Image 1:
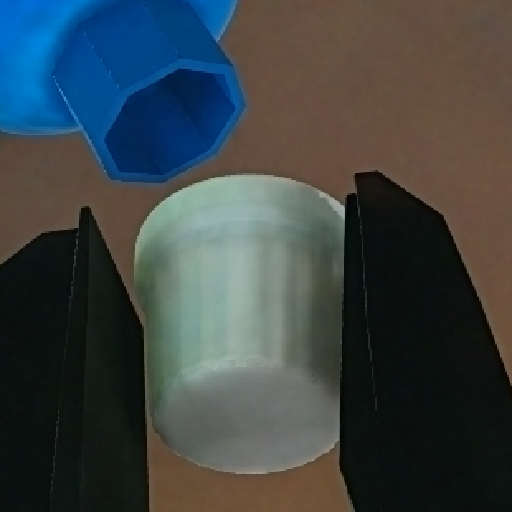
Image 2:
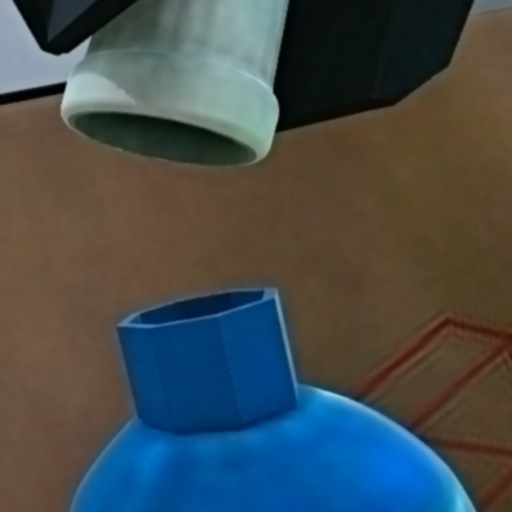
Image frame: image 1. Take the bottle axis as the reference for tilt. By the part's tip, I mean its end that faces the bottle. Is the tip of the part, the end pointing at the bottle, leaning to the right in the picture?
Yes
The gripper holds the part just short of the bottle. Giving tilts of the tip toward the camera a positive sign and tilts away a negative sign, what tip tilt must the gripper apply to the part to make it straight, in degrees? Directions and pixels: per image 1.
+14°
